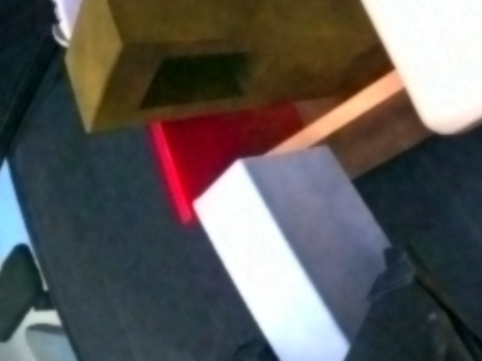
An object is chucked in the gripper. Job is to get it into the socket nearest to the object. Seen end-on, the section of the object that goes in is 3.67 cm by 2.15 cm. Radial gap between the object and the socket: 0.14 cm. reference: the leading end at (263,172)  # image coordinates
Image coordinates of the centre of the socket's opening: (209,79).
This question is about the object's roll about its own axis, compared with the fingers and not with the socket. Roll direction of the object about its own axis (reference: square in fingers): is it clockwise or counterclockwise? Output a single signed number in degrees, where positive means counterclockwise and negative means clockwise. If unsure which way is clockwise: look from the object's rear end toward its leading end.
9
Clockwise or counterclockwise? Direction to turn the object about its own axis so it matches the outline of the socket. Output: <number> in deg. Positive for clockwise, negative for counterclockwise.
-12
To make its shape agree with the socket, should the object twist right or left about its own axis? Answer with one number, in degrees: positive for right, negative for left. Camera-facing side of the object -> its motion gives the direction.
-12
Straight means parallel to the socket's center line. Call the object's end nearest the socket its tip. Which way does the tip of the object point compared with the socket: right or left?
Left
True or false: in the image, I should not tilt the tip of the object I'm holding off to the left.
True
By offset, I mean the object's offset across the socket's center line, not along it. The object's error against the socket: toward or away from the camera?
Toward
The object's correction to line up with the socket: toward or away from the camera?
Away
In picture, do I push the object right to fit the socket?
No
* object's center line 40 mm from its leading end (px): (342,305)
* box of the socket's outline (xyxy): [137, 49, 280, 110]
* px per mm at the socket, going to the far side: 1.6
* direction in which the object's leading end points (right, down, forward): [-0.52, -0.79, 0.32]
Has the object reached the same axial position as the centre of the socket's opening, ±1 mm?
no
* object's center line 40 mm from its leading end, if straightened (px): (334,310)
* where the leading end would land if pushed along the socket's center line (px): (212,69)
